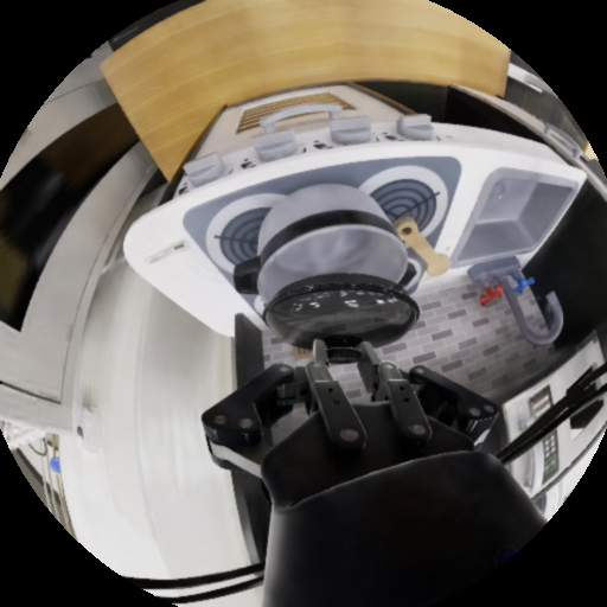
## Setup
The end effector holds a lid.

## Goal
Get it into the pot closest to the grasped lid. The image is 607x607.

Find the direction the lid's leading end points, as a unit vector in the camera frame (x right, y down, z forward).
[0.05, -0.90, 0.44]
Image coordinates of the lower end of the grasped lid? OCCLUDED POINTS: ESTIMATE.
(341, 311)
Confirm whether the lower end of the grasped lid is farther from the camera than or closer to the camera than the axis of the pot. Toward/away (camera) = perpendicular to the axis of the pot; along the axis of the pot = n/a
farther
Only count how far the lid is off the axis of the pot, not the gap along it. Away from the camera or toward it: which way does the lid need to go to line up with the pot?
toward
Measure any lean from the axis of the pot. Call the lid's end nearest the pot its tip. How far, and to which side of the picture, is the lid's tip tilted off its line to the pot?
11° to the right
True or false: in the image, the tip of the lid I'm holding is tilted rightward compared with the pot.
True
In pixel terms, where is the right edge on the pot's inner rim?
(404, 266)
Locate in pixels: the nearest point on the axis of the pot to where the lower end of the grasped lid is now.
(341, 307)
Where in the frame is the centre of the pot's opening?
(335, 283)
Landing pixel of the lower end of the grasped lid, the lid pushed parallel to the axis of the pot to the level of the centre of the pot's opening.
(335, 288)
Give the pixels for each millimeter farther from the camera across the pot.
0.6
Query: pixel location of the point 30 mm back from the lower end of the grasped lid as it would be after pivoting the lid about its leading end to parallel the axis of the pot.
(349, 347)
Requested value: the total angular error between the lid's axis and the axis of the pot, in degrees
11°
